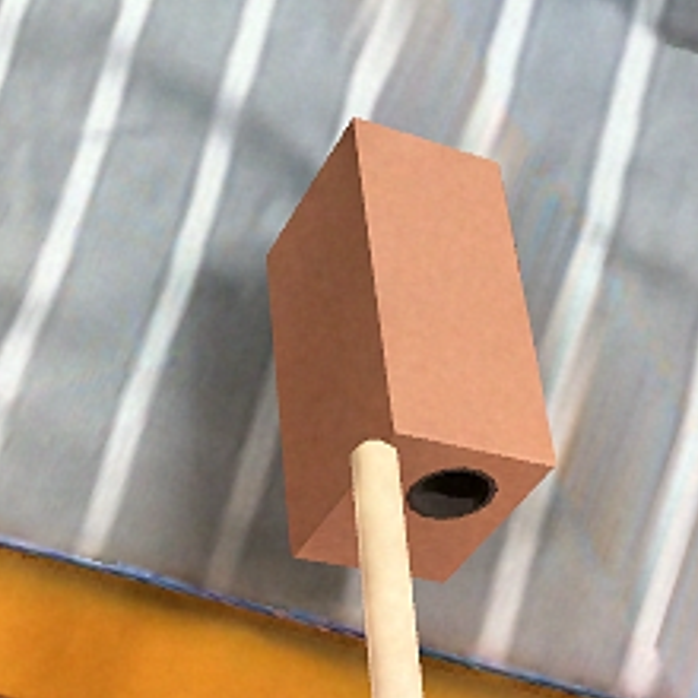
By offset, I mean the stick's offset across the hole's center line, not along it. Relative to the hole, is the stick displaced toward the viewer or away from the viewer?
Toward the viewer
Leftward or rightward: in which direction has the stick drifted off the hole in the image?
Leftward
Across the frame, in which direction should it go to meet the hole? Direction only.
right
